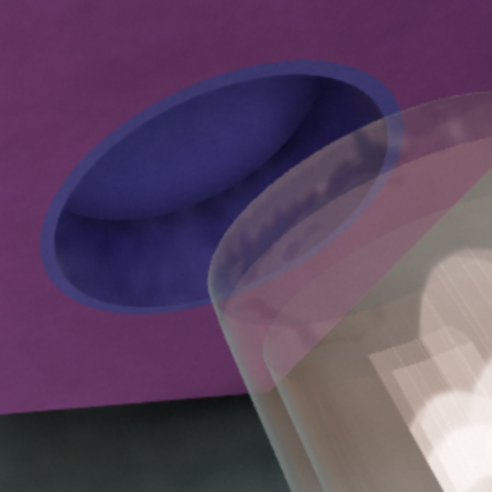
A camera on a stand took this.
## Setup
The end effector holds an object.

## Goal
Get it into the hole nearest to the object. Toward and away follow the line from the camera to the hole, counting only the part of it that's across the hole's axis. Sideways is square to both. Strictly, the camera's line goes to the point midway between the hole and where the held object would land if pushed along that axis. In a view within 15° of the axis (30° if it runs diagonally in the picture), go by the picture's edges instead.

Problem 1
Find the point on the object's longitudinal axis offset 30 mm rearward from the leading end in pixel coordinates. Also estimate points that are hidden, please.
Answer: (464, 365)
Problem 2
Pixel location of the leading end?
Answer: (379, 228)
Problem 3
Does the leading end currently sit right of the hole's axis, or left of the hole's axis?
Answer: right
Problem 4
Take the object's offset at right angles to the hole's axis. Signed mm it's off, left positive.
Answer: -24 mm
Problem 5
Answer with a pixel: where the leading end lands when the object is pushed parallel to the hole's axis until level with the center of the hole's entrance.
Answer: (340, 167)
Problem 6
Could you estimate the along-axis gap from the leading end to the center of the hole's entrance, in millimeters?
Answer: 16 mm
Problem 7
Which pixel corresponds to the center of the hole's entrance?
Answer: (217, 210)
